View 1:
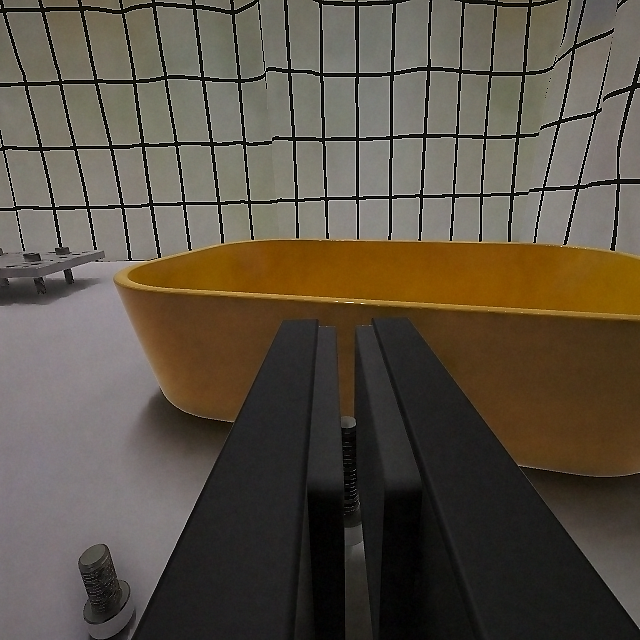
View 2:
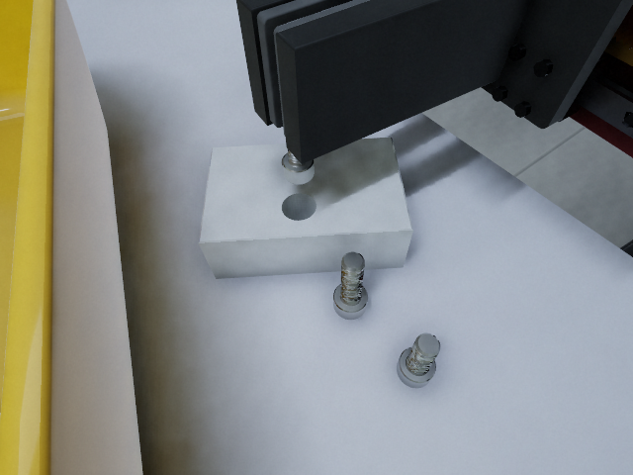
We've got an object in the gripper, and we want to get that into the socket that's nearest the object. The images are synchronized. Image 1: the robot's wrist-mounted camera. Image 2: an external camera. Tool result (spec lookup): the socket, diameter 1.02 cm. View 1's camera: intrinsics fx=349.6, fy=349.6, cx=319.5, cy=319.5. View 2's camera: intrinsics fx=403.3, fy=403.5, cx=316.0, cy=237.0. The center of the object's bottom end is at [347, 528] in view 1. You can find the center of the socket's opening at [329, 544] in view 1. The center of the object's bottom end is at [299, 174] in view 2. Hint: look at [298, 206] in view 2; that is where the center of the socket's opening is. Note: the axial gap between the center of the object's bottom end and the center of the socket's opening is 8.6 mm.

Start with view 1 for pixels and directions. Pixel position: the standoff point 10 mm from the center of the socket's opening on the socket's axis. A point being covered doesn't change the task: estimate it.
[329, 510]
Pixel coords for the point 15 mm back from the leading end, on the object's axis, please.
[347, 470]
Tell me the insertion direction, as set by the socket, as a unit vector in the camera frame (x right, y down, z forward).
[0.01, 0.94, 0.33]
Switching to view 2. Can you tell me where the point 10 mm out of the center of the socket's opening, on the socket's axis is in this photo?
[296, 183]
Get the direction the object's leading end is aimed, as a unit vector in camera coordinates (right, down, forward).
[0.03, 0.55, 0.83]
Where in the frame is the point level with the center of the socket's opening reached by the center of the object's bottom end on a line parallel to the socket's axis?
[301, 194]
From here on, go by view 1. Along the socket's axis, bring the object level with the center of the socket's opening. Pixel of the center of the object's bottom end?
[346, 558]
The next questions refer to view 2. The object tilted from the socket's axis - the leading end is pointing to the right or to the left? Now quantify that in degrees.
0 deg
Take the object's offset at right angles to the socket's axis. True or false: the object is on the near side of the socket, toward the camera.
False
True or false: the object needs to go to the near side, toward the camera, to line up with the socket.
True
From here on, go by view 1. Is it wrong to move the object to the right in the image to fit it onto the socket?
Yes
